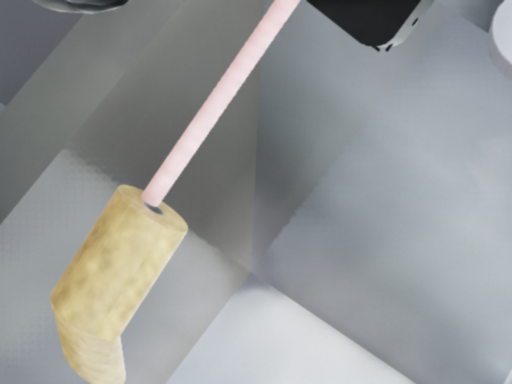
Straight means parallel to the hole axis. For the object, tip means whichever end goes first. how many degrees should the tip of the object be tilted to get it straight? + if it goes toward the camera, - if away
+5°

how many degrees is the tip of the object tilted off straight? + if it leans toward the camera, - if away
-5°

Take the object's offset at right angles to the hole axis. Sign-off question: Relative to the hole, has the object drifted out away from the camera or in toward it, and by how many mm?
Out away from the camera, 2 mm

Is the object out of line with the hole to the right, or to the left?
left

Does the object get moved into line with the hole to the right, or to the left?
right

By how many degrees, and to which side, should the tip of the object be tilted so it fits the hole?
2° to the right

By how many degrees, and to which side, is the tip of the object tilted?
2° to the left

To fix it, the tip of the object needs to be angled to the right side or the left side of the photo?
It needs to be angled to the right side.
